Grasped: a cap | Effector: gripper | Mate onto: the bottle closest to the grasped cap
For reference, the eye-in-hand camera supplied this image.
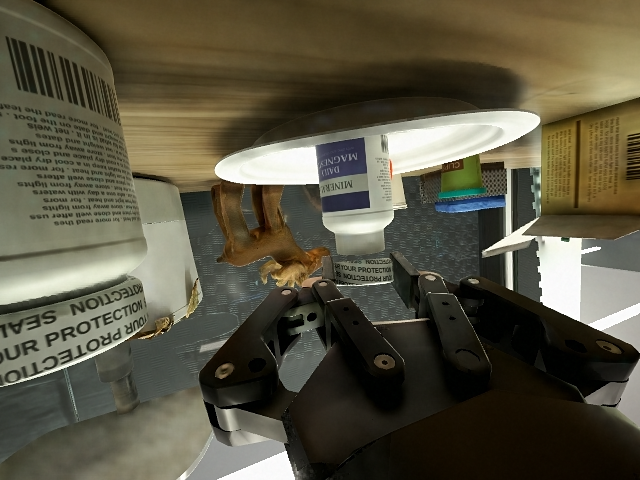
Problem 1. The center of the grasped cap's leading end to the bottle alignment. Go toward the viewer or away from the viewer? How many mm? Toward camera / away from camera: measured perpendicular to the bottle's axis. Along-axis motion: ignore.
Hard to tell from this view: somewhere between 11 mm toward and 5 mm away. I'd look again from closer, or from another side.
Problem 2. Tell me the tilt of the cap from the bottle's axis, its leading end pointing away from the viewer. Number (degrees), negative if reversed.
13
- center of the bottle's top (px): [360, 250]
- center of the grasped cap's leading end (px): [361, 260]
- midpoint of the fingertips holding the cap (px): [360, 266]
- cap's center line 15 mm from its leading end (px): [363, 282]
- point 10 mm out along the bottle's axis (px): [361, 265]
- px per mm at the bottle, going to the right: 1.5
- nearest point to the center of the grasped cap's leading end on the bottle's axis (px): [361, 260]
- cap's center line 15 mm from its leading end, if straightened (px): [363, 281]
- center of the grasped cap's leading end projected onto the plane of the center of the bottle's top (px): [360, 250]
